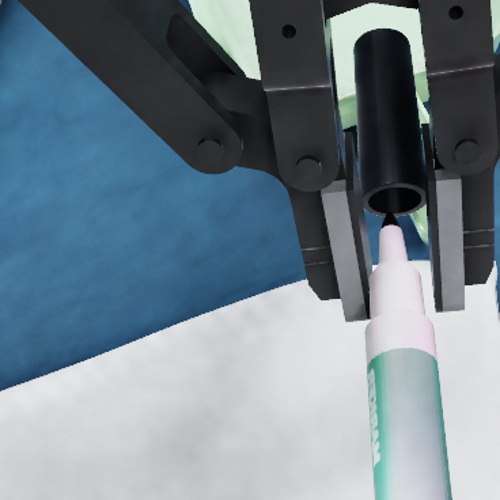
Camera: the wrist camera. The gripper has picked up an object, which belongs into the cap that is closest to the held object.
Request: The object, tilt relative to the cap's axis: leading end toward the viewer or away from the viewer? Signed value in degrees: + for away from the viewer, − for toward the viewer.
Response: +15
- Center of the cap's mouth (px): [394, 200]
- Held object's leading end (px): [389, 213]
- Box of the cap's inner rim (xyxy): [368, 187, 421, 213]
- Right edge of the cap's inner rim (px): [421, 198]
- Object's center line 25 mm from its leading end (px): [396, 297]
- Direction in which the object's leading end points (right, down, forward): [-0.06, -0.83, 0.55]
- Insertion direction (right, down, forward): [-0.07, -0.95, 0.32]
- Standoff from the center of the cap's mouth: 3.0 mm
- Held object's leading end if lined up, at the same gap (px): [395, 212]
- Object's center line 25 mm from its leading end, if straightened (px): [397, 313]
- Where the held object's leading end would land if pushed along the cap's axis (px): [388, 202]
